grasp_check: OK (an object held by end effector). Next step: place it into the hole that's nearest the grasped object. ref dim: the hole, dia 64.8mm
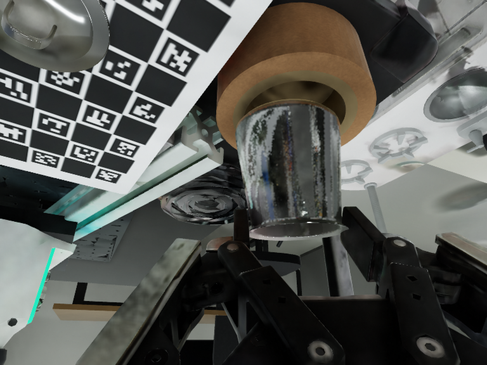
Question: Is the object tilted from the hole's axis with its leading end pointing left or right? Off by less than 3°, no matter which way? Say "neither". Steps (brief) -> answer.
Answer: Leading end at (285, 124)
50 mm back along its center line: (291, 201)
If it were straight, that would be at (293, 196)
The difference has a component of 2.5 px left
At about 1.82 px/mm, that's 2.5 / 1.82 = 1.4 mm
Its tail end leans asin(1.4 / 50) = 2° that way, so its leading end points right
Answer: neither
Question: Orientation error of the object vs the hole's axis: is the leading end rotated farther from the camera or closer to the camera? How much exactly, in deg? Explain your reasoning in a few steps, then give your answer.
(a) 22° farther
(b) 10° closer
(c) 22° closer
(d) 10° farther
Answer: Leading end at (285, 124)
50 mm back along its center line: (291, 201)
If it were straight, that would be at (293, 196)
The difference has a component of 6.6 px farther from the camera
At about 0.79 px/mm, that's 6.6 / 0.79 = 8.4 mm
Its tail end leans asin(8.4 / 50) = 10° that way, so its leading end points closer to the camera
Answer: b
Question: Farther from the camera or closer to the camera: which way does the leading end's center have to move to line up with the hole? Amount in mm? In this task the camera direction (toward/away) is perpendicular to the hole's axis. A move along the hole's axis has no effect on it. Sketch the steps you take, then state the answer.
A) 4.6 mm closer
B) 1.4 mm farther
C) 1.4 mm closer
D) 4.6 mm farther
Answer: Leading end at (285, 124), hole at (293, 119)
Gap along the axis ≈ 6.9 mm
Pushed straight in, it lands at (284, 116)
Its miss has a component of 4.8 px closer to the camera
Scale that way ≈ 1.04 px/mm
Offset = 4.8 / 1.04 = 4.6 mm
Answer: D
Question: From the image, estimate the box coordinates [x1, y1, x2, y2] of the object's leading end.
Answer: [239, 97, 333, 145]
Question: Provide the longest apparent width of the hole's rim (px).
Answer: 103
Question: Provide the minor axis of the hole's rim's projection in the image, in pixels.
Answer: 67
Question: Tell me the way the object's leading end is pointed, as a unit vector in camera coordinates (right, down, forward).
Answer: [-0.02, -0.94, 0.34]
